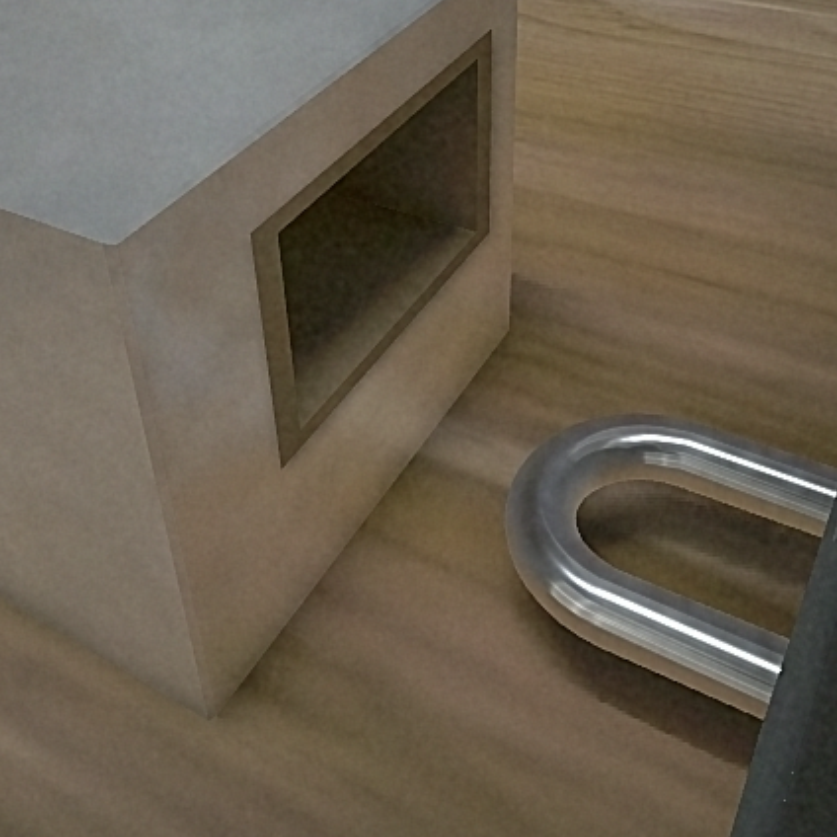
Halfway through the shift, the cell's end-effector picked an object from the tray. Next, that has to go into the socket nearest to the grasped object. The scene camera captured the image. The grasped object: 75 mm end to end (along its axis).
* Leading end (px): (517, 475)
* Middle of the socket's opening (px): (394, 232)
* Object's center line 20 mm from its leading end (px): (684, 538)
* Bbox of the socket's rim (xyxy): [277, 58, 477, 430]
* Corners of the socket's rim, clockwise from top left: (277, 233), (477, 58), (476, 232), (300, 430)
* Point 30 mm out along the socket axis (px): (641, 304)
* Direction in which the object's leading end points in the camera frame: [-0.84, -0.24, 0.48]
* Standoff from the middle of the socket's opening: 19 mm
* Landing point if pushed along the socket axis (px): (380, 422)
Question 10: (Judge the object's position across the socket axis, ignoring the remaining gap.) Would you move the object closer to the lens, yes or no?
Yes
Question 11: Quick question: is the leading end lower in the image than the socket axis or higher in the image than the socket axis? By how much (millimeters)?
Lower, 23 mm
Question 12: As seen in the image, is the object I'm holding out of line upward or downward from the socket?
downward
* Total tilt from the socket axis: 0.5 degrees
